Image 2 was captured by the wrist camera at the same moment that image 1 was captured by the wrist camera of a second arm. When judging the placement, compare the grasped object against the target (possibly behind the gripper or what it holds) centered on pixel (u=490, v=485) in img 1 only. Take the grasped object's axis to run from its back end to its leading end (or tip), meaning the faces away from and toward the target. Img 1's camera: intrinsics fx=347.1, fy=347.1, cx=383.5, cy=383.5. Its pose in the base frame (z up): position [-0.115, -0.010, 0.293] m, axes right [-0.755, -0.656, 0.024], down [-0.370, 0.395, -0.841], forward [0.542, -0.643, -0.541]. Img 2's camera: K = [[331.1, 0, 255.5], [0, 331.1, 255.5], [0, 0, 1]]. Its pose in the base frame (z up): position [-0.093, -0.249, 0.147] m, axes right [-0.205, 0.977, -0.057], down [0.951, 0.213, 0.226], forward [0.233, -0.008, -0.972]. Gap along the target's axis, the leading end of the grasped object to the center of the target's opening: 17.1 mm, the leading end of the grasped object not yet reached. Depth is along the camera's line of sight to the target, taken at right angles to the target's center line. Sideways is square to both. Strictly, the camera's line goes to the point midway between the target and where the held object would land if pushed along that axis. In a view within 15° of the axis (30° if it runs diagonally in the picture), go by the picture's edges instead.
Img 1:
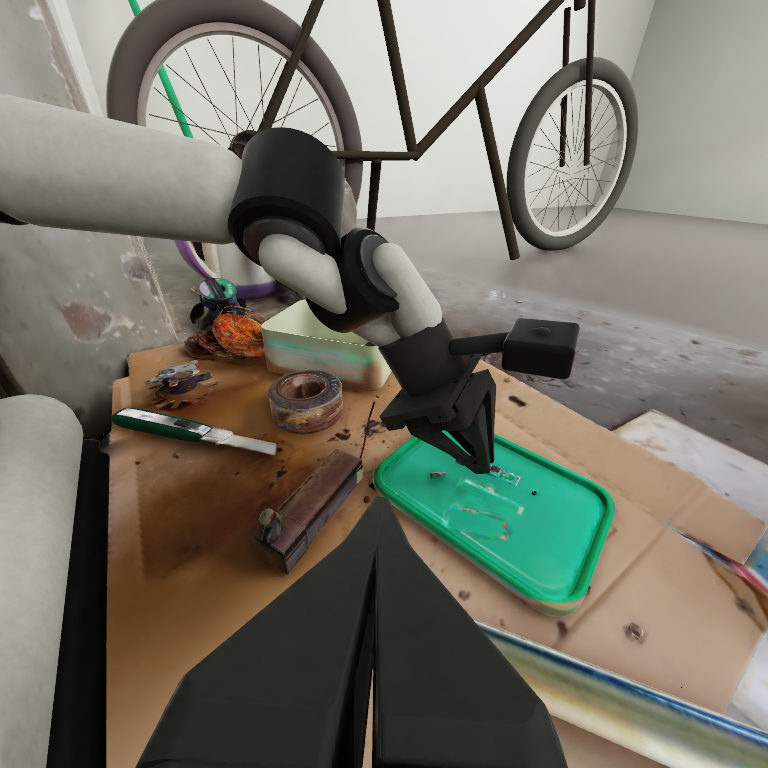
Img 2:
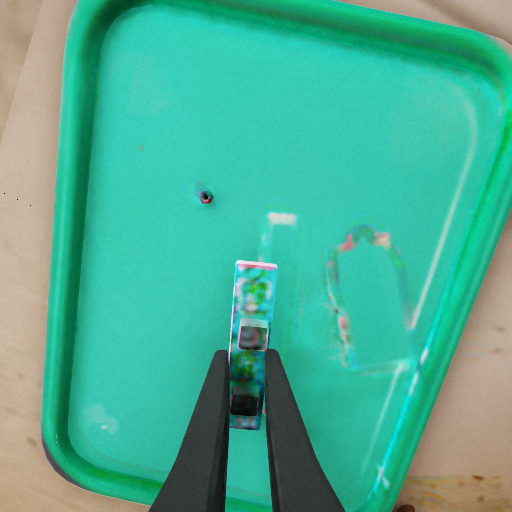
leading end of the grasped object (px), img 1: [486, 470]
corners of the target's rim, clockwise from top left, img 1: [372, 476], [446, 413], [612, 494], [566, 611]
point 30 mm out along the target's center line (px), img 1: [496, 462]
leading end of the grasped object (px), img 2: [249, 350]
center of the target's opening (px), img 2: [251, 309]
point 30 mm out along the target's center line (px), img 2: [243, 353]
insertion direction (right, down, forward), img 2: [0.06, -0.23, 0.97]
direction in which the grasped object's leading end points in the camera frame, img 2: [-0.02, -0.31, 0.95]
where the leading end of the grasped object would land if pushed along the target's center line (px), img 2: [252, 326]
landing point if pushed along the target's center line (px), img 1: [483, 482]
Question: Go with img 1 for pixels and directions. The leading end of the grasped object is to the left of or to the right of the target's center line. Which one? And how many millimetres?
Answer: left, 6 mm
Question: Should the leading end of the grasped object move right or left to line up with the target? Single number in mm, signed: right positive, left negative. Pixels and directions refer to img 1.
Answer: +6
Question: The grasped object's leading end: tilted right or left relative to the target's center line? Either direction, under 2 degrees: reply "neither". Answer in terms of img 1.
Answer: right
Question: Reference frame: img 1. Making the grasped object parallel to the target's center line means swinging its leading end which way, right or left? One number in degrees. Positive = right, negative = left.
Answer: -5
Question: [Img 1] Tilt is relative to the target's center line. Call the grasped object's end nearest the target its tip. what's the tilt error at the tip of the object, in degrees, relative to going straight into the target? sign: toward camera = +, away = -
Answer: -4°
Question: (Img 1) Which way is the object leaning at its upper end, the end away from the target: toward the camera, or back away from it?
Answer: Toward the camera
